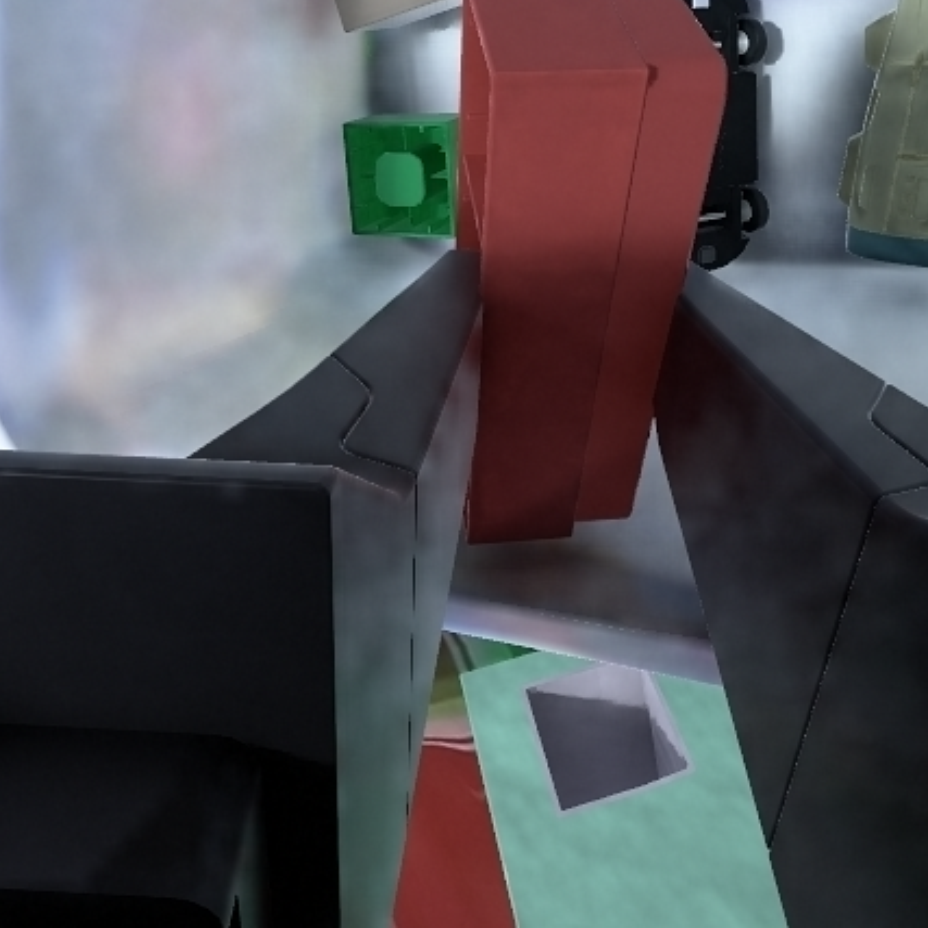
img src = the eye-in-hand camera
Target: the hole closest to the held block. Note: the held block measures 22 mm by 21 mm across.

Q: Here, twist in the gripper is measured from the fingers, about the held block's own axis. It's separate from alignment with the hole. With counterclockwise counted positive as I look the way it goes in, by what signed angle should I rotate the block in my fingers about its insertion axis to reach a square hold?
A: -7.9°

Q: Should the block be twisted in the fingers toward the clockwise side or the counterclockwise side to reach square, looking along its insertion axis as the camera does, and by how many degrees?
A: the clockwise side, 7.9 degrees

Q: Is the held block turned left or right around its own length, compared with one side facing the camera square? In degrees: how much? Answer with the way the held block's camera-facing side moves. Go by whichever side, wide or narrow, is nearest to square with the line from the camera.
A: right, 15.2 deg

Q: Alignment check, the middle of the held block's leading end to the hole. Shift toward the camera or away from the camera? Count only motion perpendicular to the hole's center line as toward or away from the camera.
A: away

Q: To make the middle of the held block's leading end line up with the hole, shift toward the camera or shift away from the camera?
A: away

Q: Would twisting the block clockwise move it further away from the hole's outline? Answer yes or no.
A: Yes

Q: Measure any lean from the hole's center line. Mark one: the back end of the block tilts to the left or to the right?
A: right

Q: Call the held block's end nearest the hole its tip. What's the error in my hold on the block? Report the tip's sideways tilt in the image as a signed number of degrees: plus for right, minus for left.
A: -11.4°

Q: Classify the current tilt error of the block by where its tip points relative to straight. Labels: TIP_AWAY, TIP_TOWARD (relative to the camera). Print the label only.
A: TIP_AWAY

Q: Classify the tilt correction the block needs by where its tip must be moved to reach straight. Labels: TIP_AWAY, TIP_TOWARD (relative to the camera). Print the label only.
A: TIP_TOWARD
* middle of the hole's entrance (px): x=603, y=727
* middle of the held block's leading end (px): x=534, y=470
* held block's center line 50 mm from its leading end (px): x=571, y=163
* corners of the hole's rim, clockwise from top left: x=525, y=689, x=639, y=654, x=690, y=770, x=561, y=811
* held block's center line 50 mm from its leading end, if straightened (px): x=469, y=133
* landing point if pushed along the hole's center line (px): x=592, y=767
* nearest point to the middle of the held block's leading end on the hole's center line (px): x=550, y=433
